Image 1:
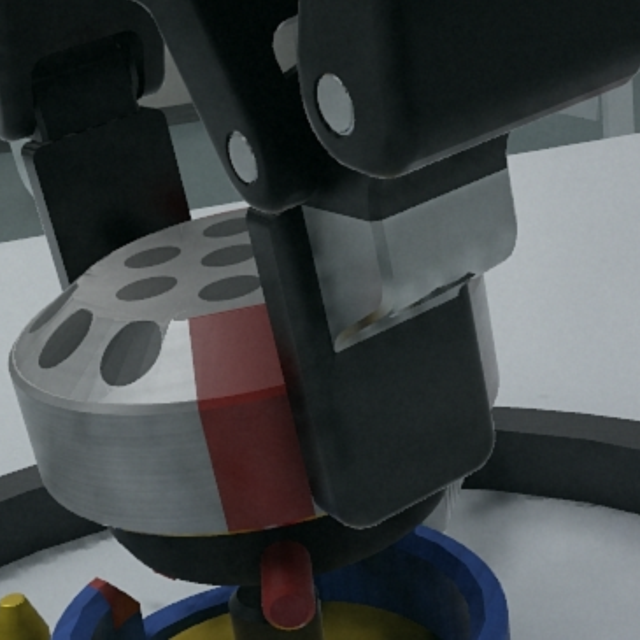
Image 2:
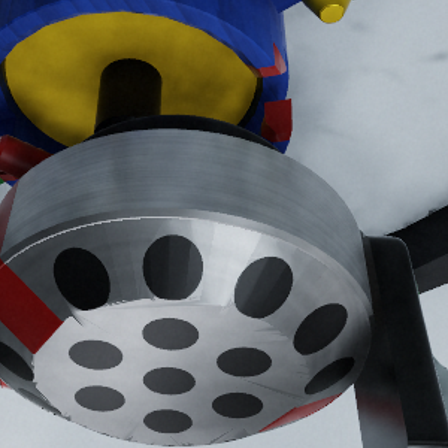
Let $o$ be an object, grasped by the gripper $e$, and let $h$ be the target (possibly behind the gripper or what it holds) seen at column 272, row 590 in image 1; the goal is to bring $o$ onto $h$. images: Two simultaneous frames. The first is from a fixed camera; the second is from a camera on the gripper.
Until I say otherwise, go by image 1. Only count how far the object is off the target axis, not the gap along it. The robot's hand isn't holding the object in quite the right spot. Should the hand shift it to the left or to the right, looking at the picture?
It should shift it to the left.

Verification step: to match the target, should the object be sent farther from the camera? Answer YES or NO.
NO

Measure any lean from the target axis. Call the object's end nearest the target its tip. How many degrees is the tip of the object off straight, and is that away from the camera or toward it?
4°, away from the camera

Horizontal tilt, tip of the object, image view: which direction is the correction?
Left
